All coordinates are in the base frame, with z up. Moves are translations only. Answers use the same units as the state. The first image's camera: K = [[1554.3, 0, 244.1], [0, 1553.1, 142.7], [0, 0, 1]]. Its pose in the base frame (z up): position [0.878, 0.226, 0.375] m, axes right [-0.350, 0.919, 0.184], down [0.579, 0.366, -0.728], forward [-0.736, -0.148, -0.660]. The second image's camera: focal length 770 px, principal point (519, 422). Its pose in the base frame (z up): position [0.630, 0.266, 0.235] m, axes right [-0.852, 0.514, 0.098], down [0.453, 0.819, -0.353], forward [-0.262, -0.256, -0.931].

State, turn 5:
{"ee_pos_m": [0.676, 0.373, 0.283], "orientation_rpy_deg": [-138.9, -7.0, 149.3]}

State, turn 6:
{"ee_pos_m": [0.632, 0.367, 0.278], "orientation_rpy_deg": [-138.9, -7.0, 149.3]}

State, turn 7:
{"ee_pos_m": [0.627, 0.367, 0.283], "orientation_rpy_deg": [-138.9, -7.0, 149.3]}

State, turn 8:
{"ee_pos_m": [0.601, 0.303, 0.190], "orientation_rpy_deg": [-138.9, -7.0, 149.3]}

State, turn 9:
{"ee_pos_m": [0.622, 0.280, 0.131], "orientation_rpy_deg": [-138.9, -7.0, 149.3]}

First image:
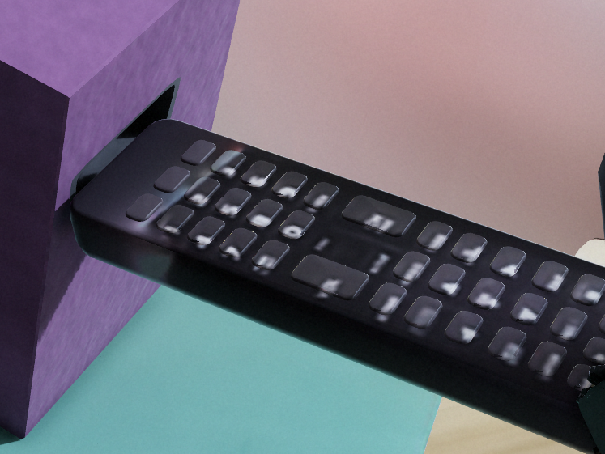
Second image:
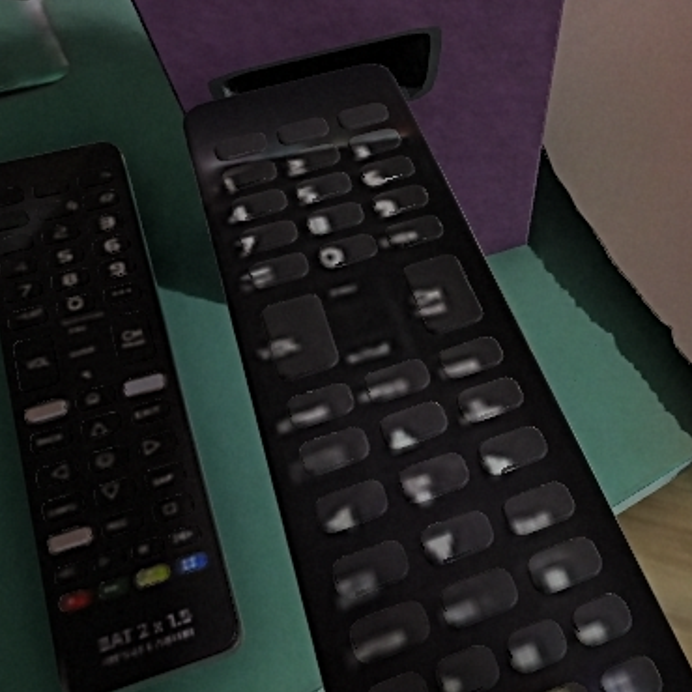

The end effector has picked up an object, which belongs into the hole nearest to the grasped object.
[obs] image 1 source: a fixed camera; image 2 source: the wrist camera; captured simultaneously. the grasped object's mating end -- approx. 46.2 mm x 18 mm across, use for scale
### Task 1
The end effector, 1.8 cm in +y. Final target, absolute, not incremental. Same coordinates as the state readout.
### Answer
[0.622, 0.298, 0.131]

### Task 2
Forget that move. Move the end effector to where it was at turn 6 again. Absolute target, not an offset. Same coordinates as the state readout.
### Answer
[0.632, 0.367, 0.278]
